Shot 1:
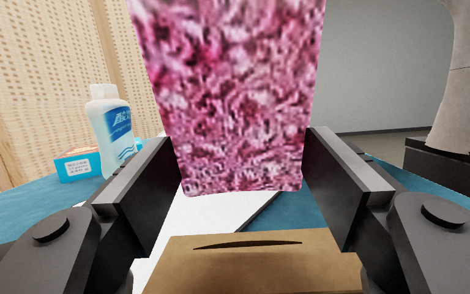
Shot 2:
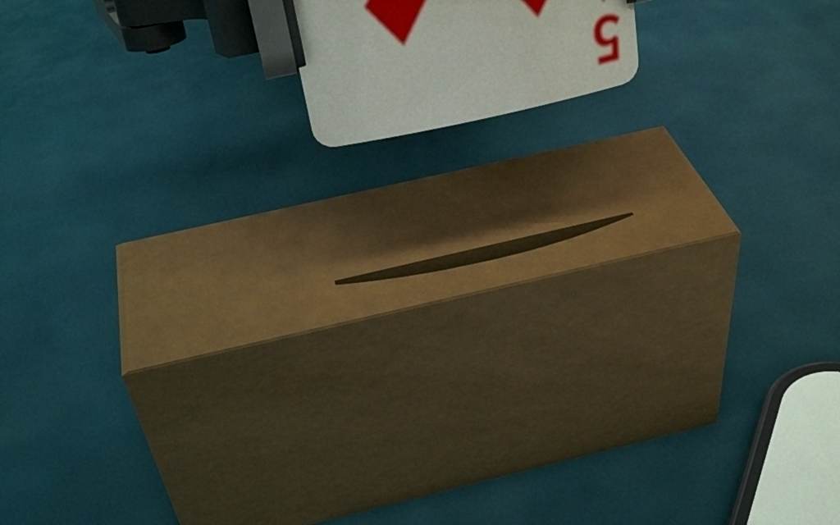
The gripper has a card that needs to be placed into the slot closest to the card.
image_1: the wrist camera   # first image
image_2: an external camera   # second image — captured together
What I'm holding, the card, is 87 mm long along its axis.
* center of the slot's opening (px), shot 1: (247, 243)
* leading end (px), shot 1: (242, 193)
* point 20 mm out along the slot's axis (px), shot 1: (244, 210)
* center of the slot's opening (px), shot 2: (488, 252)
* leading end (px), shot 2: (482, 116)
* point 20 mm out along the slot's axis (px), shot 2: (483, 164)
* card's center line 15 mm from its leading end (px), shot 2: (469, 26)
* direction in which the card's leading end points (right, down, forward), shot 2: [0.16, 0.89, 0.42]
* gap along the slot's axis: 29.5 mm
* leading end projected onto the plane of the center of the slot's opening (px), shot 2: (491, 251)
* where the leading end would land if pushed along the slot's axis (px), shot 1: (246, 244)
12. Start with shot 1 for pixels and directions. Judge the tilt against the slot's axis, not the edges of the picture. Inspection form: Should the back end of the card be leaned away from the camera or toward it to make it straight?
The back end should be leaned 16° away from the camera.
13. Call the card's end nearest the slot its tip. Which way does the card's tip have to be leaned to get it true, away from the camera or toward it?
Toward
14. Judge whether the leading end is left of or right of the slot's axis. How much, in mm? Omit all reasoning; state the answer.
left, 0.5 mm
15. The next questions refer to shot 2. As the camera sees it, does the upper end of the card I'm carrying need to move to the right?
Yes
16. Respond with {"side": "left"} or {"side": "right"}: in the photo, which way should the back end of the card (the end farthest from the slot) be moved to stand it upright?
{"side": "right"}
